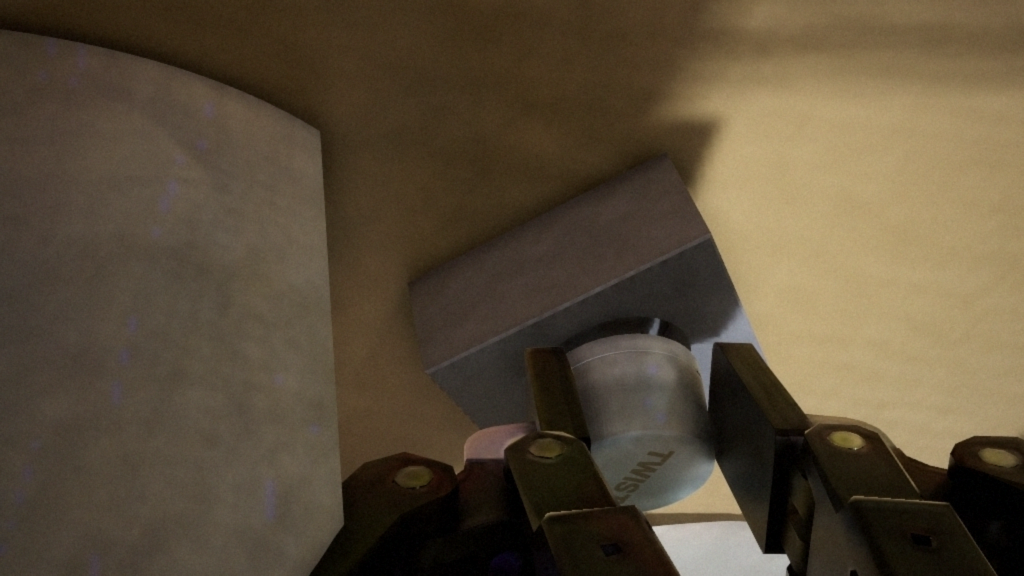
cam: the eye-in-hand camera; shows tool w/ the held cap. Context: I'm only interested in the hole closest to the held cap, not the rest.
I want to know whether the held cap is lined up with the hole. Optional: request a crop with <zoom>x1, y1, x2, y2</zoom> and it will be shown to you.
<zoom>440, 200, 730, 490</zoom>
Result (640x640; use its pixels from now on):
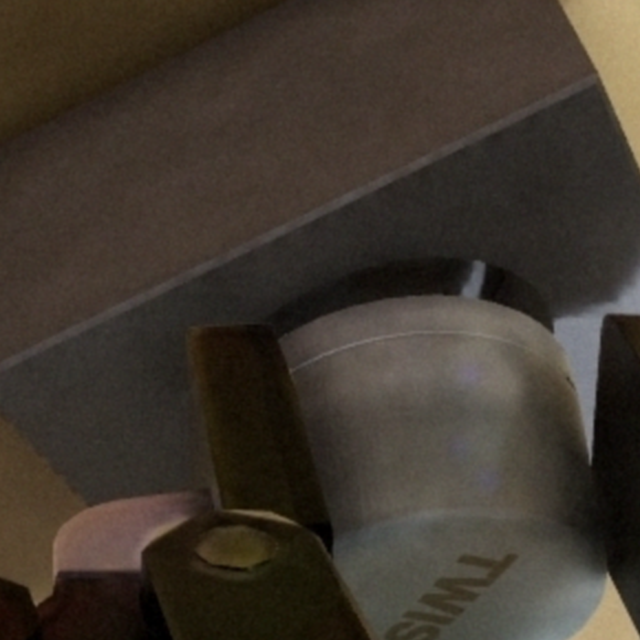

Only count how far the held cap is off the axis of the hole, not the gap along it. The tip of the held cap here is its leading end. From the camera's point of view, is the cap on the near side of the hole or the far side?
The near side.

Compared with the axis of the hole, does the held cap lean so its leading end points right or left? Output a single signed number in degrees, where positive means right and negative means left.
8
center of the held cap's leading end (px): [397, 405]
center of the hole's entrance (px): [382, 378]
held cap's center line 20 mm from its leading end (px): [434, 592]
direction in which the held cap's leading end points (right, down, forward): [-0.08, -0.73, 0.68]
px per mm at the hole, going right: 10.7
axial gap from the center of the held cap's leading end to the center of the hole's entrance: 4.0 mm
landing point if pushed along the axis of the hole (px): [385, 372]
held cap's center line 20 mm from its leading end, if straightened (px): [465, 585]
